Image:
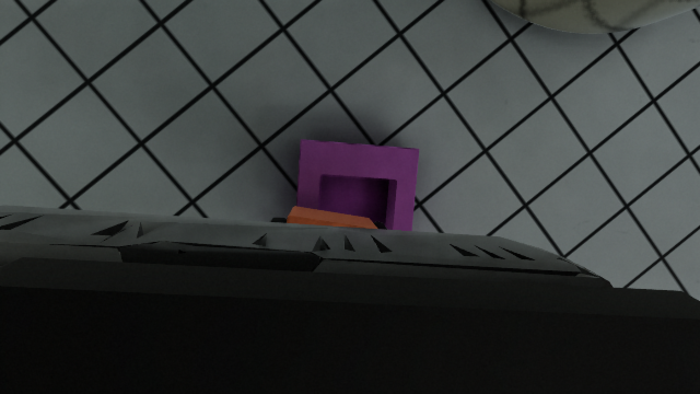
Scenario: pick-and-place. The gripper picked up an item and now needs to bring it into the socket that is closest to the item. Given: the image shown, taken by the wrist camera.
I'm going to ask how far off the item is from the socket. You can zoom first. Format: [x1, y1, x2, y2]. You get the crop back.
[230, 130, 460, 360]
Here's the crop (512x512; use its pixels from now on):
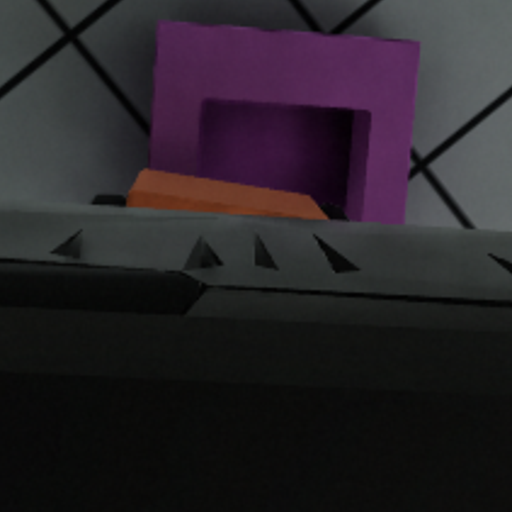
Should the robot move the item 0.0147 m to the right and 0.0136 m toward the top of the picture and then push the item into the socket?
No. Twist the item 5° anticlockwise, as seen from its tail end. Then make that move, and push it straight in.
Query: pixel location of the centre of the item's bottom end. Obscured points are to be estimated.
[213, 264]
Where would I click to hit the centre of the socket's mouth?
[280, 187]
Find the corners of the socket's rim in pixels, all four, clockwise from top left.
[201, 97], [371, 110], [357, 274], [189, 264]
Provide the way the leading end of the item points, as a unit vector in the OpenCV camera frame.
[-0.07, -0.09, 0.99]
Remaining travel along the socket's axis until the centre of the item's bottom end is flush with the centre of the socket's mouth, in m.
Unclear when looking along the axis: about 0.0060 to 0.0270 m. A side view would settle it.
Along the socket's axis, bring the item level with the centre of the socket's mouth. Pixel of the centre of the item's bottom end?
[211, 252]
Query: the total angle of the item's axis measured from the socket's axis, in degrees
2°
